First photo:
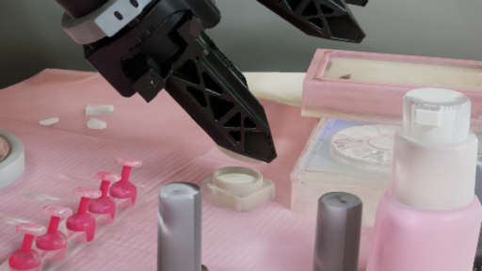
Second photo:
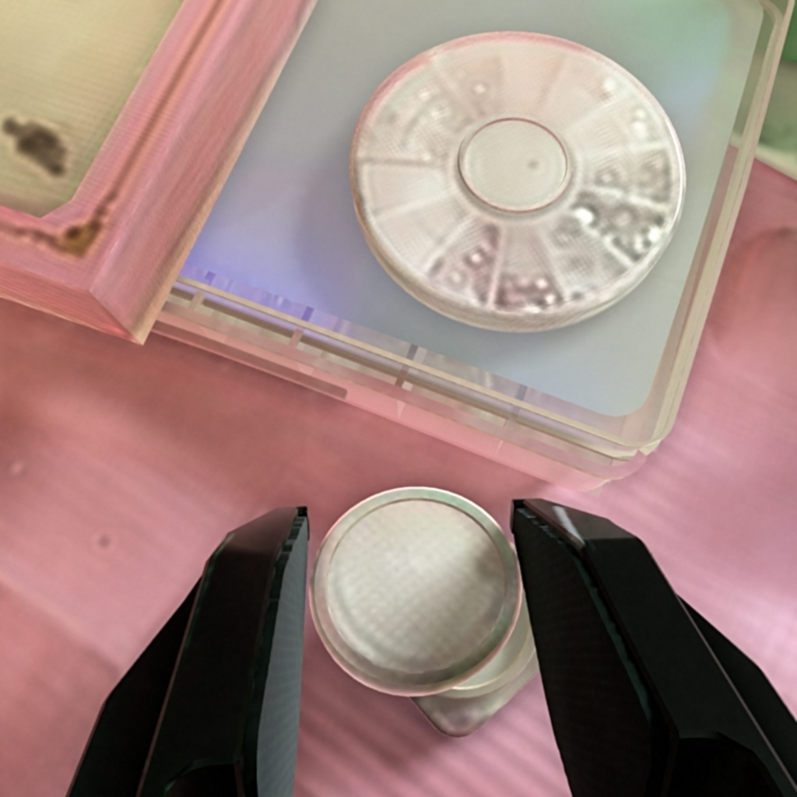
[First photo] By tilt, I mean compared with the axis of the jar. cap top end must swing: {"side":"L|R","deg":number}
{"side":"L","deg":13}

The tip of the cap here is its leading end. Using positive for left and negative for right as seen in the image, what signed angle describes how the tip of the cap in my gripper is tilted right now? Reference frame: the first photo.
13°

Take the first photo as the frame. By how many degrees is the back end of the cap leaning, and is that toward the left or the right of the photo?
13°, toward the right.

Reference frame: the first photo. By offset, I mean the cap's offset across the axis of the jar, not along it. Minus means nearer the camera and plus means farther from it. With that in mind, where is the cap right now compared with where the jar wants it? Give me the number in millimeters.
+8.5 mm

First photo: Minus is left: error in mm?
2.2 mm

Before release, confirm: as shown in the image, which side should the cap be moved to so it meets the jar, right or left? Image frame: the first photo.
Left

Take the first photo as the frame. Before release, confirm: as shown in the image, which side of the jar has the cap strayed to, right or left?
Right
